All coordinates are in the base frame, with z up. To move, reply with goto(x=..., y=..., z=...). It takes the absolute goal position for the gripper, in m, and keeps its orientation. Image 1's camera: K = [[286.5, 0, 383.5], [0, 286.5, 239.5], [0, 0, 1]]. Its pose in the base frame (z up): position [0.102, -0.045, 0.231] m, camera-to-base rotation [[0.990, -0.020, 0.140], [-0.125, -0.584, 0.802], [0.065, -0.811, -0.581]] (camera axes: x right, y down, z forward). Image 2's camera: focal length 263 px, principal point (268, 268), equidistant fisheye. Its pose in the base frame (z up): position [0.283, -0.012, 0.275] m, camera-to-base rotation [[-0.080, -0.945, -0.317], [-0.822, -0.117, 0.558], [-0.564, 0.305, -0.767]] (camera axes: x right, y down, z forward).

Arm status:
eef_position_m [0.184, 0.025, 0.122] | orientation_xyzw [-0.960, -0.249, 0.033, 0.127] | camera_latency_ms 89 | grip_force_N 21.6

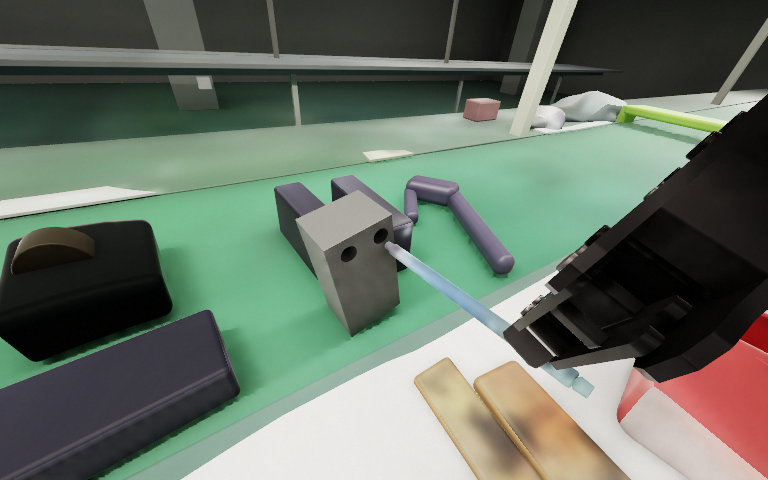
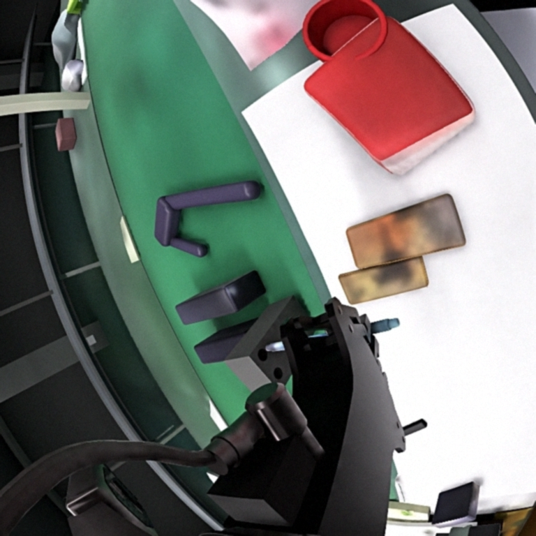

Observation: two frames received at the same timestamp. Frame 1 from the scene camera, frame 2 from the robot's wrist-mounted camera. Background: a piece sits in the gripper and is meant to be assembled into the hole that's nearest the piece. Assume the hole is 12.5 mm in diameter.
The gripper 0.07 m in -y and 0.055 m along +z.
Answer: goto(x=0.184, y=-0.045, z=0.177)
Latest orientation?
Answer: [-0.960, -0.249, 0.033, 0.127]
